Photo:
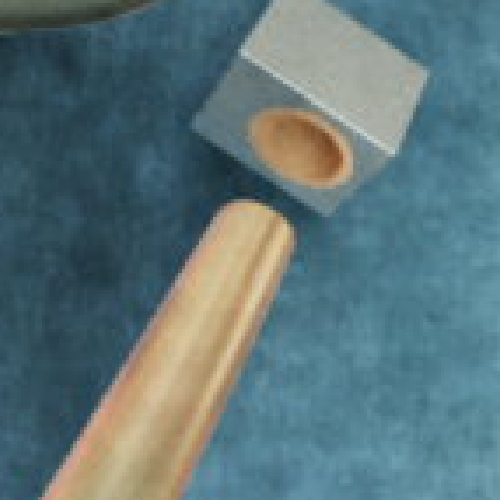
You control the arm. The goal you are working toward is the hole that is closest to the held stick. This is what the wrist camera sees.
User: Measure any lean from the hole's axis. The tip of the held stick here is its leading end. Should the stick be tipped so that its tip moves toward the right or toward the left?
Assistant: Its tip should move toward the right.
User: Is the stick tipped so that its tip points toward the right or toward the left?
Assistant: Its tip points toward the left.
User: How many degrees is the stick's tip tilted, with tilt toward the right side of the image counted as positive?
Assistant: -1.6°
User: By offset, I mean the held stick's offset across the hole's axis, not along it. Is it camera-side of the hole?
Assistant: No.
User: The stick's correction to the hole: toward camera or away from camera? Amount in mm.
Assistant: Toward camera, 4.6 mm.
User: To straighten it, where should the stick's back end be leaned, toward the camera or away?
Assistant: It should be leaned away from the camera.
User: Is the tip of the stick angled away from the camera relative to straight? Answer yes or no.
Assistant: yes
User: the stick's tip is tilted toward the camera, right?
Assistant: no
